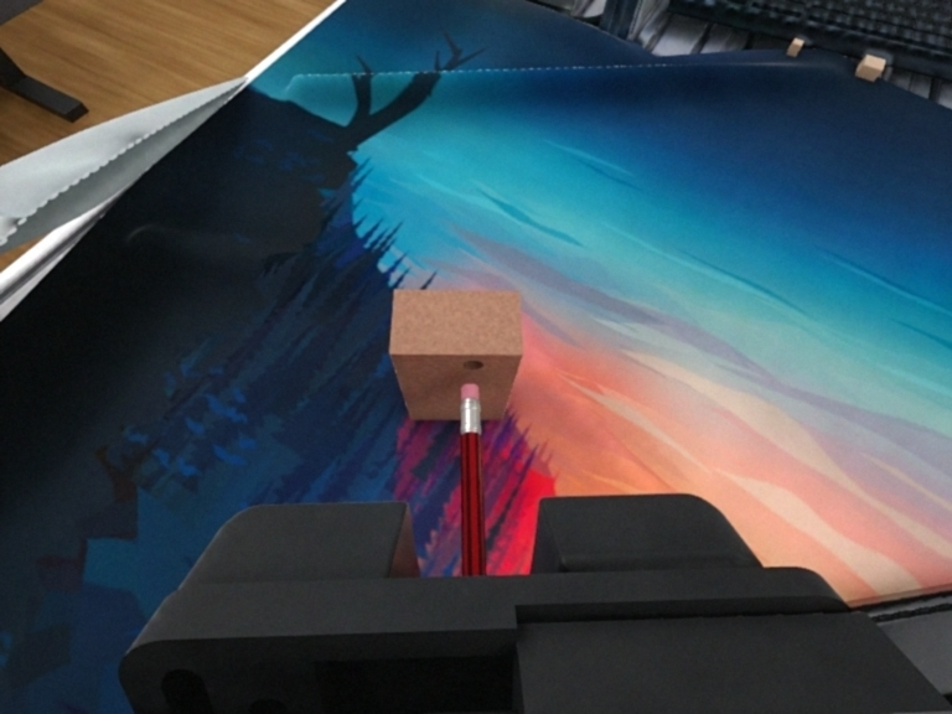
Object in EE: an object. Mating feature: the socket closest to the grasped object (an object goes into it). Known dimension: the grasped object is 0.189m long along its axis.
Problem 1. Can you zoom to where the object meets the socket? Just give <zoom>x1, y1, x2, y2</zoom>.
<zoom>400, 340, 530, 470</zoom>
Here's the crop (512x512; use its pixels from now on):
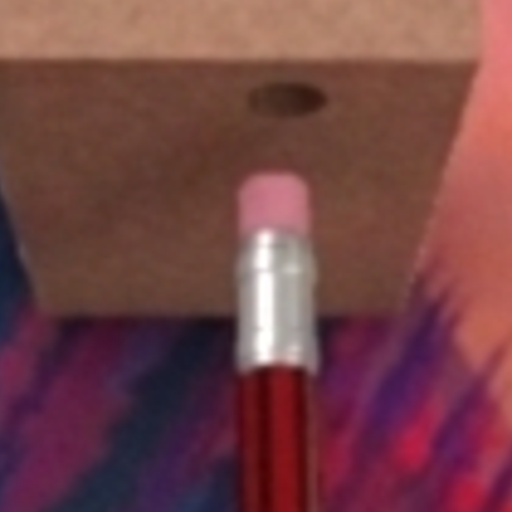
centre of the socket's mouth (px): (285, 100)
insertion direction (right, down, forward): [-0.01, -0.91, 0.42]
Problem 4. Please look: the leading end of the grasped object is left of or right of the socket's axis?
left
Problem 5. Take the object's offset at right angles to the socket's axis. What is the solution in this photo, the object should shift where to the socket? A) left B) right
B
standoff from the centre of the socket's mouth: 7.9 mm
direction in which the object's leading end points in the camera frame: [-0.03, -0.85, 0.53]
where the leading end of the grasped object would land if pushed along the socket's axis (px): (273, 118)
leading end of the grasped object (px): (273, 185)
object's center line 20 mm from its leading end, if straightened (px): (274, 366)
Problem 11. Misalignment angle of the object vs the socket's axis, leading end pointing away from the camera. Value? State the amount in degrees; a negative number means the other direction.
7
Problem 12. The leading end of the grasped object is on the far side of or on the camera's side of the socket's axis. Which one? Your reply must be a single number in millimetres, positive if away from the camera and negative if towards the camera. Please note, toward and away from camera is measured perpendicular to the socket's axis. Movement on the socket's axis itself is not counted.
4.8
